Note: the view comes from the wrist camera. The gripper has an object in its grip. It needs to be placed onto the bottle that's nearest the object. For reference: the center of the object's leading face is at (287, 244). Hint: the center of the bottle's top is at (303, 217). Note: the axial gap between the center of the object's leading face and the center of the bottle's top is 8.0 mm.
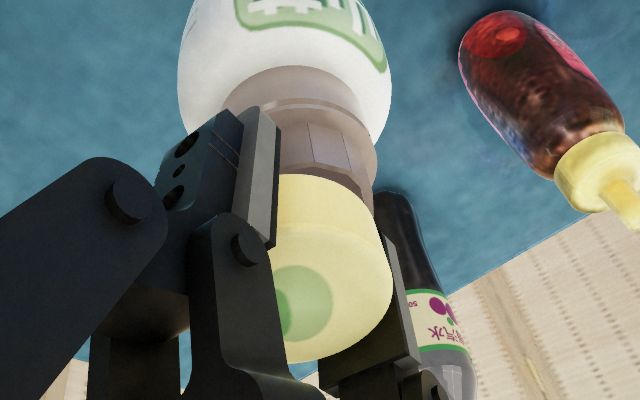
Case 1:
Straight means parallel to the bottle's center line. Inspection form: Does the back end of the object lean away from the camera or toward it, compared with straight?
The back end leans 7° toward the camera.
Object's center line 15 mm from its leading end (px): (293, 294)
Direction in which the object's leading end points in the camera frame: [-0.13, -0.61, 0.79]
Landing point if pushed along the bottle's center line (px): (285, 218)
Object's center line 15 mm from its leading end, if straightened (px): (293, 300)
